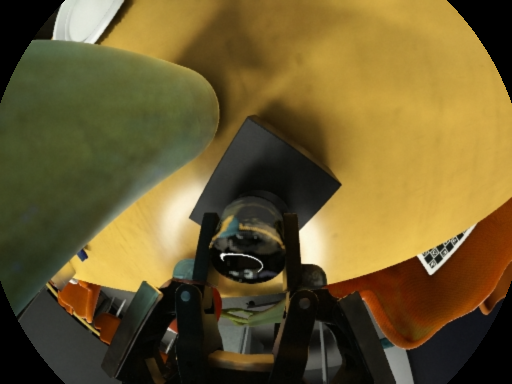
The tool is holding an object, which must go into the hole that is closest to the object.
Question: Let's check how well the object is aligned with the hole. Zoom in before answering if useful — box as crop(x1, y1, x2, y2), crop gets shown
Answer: crop(180, 170, 310, 300)
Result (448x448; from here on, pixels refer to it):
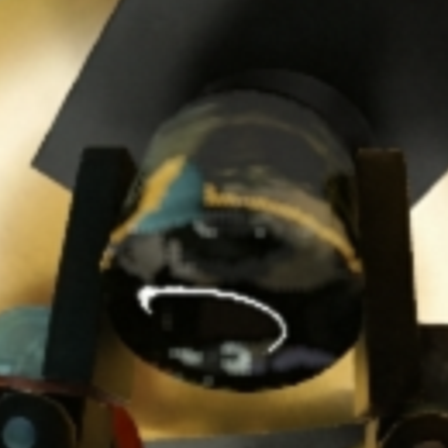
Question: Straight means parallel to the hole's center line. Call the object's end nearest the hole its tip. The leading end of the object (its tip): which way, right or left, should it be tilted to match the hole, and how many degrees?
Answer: Right, 4°
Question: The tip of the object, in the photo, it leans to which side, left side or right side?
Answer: left
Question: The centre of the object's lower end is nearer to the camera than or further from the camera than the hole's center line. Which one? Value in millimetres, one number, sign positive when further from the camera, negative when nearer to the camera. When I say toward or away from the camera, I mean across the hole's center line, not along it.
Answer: 0.6
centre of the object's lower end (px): (249, 177)
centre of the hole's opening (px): (273, 164)
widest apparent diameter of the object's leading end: 204 px
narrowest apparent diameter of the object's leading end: 167 px
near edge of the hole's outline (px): (293, 71)
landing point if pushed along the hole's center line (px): (252, 163)
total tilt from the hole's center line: 4°
